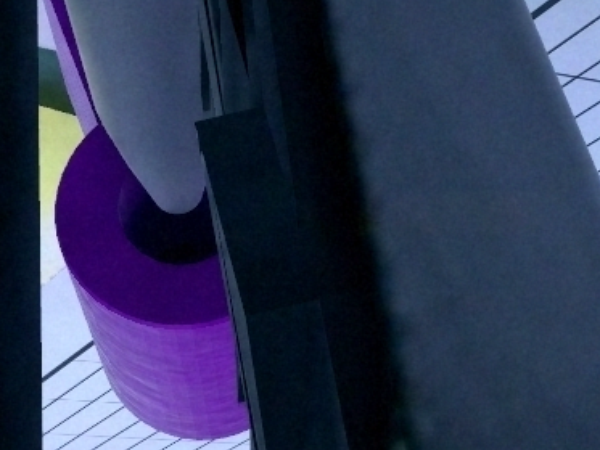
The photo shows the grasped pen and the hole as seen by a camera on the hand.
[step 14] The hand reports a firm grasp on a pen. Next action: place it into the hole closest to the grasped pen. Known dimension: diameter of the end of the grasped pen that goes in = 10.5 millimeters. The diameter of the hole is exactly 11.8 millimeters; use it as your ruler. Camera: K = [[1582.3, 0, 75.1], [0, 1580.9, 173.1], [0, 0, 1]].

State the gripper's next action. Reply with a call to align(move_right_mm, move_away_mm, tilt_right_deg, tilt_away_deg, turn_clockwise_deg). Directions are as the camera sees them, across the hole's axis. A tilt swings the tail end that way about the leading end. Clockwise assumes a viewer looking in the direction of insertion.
align(0.1, -0.2, 0, 2, 0)
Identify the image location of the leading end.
[178, 192]
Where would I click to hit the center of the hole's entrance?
[180, 205]
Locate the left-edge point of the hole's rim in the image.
[117, 215]
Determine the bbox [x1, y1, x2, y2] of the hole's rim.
[117, 147, 244, 264]
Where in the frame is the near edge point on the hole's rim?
[190, 264]
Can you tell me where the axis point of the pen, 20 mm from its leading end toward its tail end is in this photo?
[161, 101]
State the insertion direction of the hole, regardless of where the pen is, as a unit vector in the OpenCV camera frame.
[0.12, 0.40, 0.91]
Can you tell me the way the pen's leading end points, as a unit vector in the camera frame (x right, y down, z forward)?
[0.13, 0.37, 0.92]
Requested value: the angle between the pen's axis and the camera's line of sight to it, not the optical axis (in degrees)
21.7°
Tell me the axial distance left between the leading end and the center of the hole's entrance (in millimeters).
2.7 mm
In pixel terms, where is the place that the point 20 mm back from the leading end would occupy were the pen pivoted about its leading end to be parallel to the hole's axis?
[162, 94]
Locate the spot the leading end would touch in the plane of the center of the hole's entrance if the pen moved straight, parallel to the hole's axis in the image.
[179, 203]
